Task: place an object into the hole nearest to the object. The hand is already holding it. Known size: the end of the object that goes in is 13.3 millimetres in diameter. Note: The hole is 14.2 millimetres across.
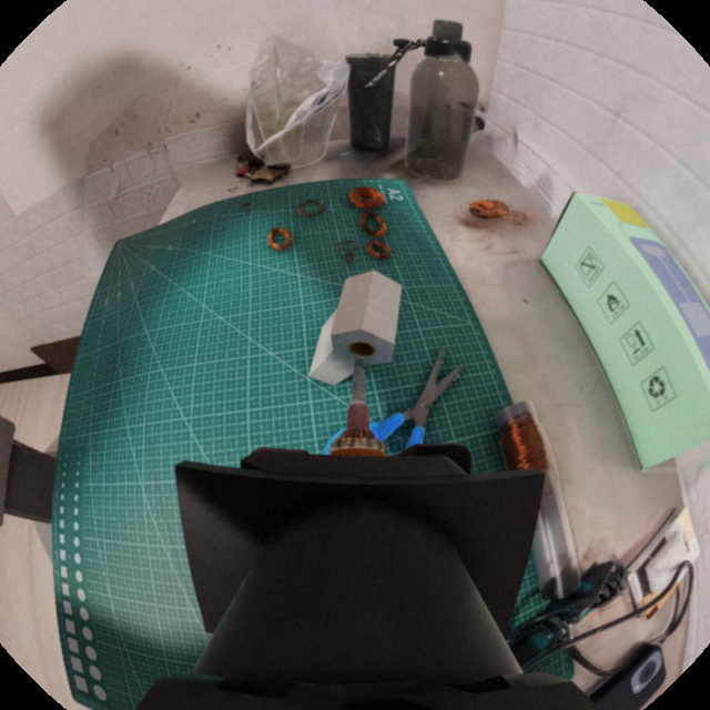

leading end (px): (359, 360)
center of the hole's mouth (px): (362, 349)
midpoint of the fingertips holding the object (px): (357, 476)
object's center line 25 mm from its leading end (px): (358, 397)
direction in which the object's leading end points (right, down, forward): [0.02, -0.87, 0.50]
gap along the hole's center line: 5.1 mm
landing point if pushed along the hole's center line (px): (360, 353)
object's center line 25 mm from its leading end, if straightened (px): (351, 396)
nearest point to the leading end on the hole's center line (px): (360, 356)
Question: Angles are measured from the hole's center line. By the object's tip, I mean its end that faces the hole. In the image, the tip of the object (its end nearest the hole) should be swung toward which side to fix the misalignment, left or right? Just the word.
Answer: right
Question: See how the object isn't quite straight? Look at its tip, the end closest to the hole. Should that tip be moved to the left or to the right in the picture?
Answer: Right
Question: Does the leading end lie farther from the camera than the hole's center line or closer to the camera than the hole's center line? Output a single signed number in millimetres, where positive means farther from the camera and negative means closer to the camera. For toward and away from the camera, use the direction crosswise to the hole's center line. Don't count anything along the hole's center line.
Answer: +5.8
